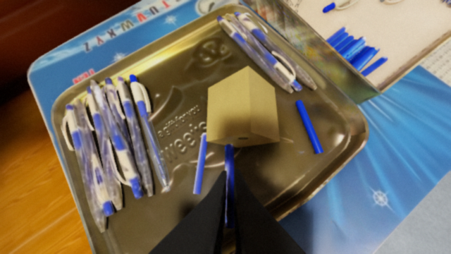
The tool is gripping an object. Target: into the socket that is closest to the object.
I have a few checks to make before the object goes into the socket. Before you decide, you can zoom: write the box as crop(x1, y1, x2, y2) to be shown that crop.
crop(190, 110, 290, 210)
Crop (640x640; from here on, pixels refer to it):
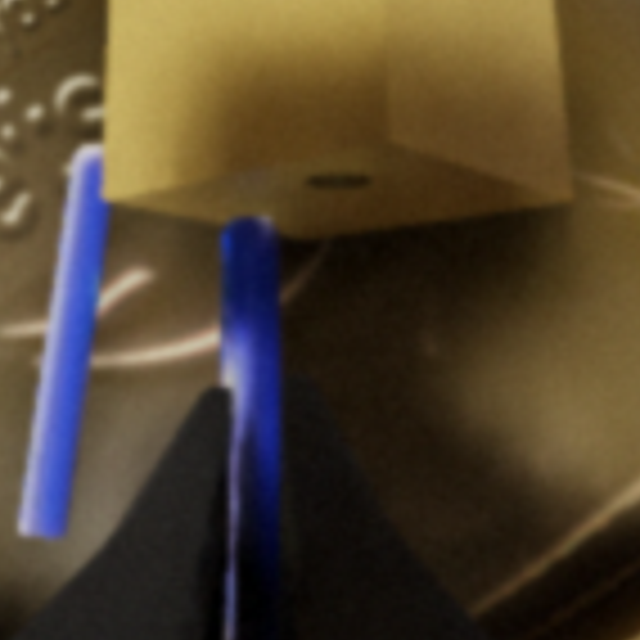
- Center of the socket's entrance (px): (339, 181)
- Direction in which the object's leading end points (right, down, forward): [0.00, -0.99, 0.14]
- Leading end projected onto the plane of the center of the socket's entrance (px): (249, 183)

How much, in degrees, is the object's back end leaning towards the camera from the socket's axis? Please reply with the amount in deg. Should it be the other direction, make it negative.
-9.0

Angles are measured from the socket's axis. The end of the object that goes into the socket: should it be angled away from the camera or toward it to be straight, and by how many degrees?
Away from the camera, 9.0°

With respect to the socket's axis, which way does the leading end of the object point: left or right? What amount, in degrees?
0.1° right

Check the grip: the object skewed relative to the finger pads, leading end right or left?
Left

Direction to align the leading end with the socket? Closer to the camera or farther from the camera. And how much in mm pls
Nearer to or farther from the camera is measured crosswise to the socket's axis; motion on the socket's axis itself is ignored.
Hard to tell from this view: somewhere between 8.0 mm closer and 2.0 mm farther. A closer look or another angle would help.
